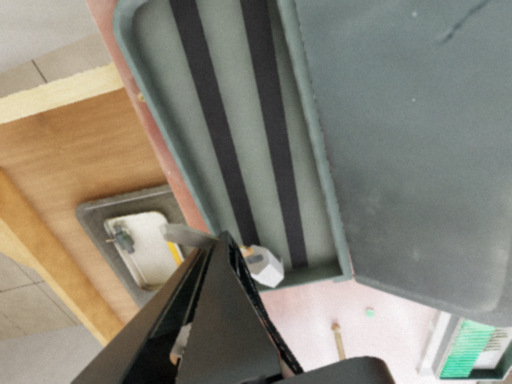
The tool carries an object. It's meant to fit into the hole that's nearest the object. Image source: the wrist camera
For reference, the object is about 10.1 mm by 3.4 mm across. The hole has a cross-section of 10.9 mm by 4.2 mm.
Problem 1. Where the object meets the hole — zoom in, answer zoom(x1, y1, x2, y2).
zoom(200, 200, 300, 300)
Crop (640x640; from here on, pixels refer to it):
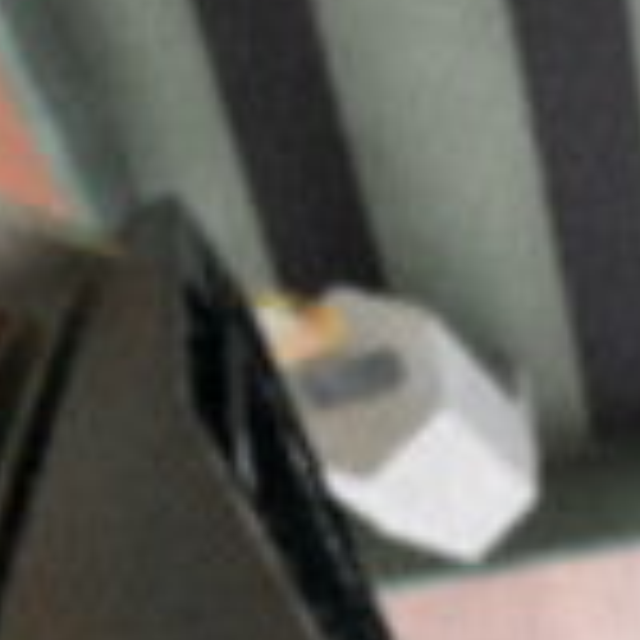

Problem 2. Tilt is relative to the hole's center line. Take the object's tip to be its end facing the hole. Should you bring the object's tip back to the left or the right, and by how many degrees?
The right, 3°

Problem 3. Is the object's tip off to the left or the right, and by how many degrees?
The left, 3°

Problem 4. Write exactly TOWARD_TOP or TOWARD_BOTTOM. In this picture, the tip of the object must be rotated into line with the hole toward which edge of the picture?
TOWARD_BOTTOM

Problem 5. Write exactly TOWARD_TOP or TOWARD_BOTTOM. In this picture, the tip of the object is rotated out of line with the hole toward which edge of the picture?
TOWARD_TOP

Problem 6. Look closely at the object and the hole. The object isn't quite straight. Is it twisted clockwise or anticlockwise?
anticlockwise

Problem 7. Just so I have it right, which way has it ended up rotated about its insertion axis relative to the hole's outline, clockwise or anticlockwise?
Anticlockwise

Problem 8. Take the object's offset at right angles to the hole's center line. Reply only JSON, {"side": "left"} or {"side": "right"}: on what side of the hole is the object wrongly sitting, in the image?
{"side": "left"}

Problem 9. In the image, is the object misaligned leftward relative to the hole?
Yes

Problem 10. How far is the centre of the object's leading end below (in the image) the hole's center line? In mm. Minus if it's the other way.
-3.8
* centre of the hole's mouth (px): (351, 380)
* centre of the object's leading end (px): (296, 342)
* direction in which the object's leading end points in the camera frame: [0.26, 0.30, 0.92]
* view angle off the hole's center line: 25°
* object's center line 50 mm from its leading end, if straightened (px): (50, 131)
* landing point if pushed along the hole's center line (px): (301, 346)
